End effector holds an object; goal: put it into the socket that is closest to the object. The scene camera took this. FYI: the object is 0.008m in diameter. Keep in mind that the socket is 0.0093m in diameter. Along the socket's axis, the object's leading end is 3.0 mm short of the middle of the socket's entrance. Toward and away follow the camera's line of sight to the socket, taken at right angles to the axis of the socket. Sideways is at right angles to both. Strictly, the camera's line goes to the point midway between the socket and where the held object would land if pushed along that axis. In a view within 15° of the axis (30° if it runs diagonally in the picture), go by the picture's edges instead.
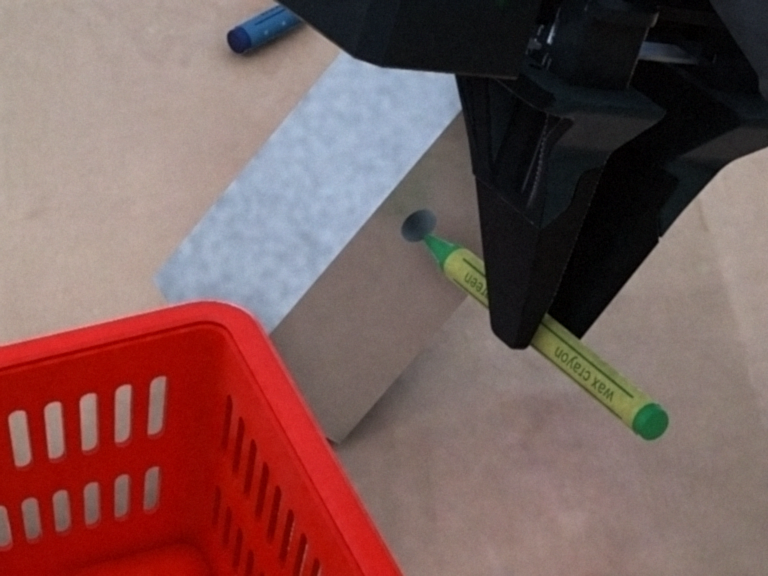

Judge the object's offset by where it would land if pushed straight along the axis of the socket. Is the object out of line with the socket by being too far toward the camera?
No
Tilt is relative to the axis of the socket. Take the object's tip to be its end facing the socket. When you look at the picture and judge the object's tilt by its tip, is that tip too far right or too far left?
The tip is too far left.
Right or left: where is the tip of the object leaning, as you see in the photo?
left
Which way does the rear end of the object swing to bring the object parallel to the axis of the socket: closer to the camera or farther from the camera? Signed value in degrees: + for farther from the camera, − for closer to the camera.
2
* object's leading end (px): (426, 237)
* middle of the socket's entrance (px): (418, 225)
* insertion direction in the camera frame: [-0.43, -0.57, 0.71]
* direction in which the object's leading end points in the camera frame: [-0.52, -0.45, 0.73]
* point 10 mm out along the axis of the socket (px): (437, 249)
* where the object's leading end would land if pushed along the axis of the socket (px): (420, 230)
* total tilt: 9°
